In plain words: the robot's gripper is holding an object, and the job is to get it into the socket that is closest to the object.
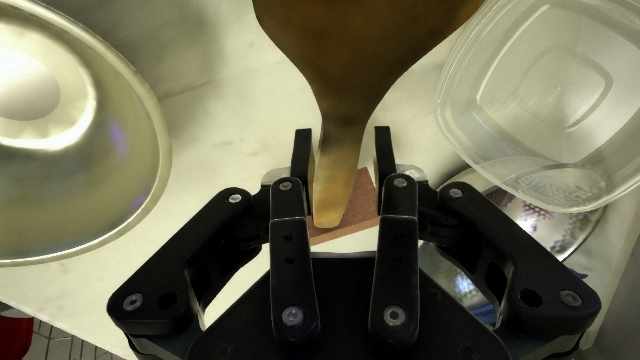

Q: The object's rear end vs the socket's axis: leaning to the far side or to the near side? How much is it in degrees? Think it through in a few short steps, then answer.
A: If it were straight, the object would be seen about 15° from end-on
It's seen about 14° from end-on
Its rear end leans 15 - 14 = 1° to the near side, so its leading end points to the far side
Answer: Near side, 1°
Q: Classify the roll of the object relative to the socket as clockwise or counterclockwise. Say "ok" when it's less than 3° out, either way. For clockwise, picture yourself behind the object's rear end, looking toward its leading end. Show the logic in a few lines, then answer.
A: Across its leading end, its midline runs from (317, 223) to (335, 222)
Matched to the socket, that would run from (317, 225) to (334, 220)
So it's rolled about 15° clockwise
Answer: Clockwise
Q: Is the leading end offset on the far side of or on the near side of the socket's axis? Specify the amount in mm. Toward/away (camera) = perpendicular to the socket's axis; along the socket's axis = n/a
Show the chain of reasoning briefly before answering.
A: Leading end at (326, 222), socket at (327, 215)
Gap along the axis ≈ 2.1 mm
Pushed straight in, it lands at (326, 223)
Its miss has a component of 8.3 px to the near side
Scale that way ≈ 1.16 px/mm
Offset = 8.3 / 1.16 = 7.2 mm
Answer: Near side, 7.2 mm
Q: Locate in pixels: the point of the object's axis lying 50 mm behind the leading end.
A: (329, 205)
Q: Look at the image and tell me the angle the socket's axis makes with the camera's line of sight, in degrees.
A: 16°
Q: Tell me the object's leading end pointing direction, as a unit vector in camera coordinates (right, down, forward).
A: [-0.03, 0.34, 0.94]
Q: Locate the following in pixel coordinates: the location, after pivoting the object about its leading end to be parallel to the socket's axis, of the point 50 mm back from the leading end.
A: (328, 204)
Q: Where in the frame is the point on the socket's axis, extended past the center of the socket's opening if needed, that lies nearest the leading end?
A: (327, 214)
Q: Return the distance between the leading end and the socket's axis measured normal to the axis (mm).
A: 7.1 mm
